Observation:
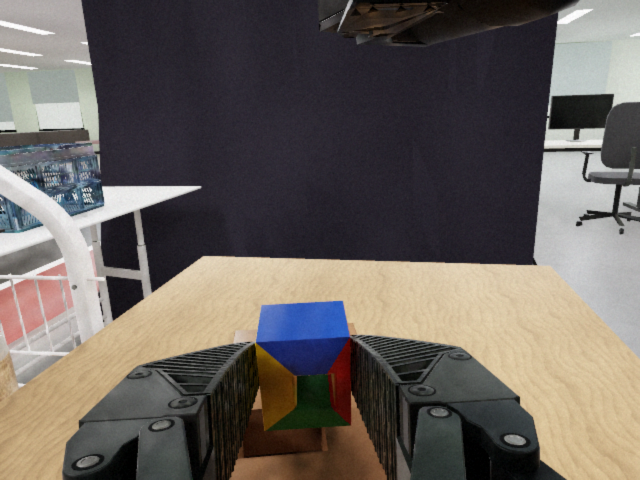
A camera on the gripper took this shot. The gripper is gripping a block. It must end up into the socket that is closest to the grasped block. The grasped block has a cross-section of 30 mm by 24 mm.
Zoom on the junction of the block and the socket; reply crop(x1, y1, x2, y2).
crop(180, 220, 440, 480)
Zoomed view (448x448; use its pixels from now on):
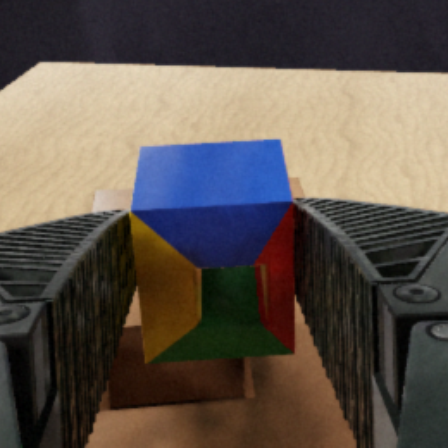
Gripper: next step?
Swing the block's top 5.2° away from the camera, pivoting on its leading end. Turn it 2.8° counterclockwise, as seen from its top. Shift the block 10.1 mm left and 1.4 mm toward the camera. Then push it straight in.
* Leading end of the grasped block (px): [219, 318]
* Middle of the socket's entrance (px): [174, 360]
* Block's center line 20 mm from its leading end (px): [214, 239]
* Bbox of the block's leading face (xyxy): [145, 277, 295, 364]
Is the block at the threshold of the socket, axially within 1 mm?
No
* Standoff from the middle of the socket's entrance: 8.7 mm
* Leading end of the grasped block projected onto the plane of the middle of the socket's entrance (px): [220, 352]
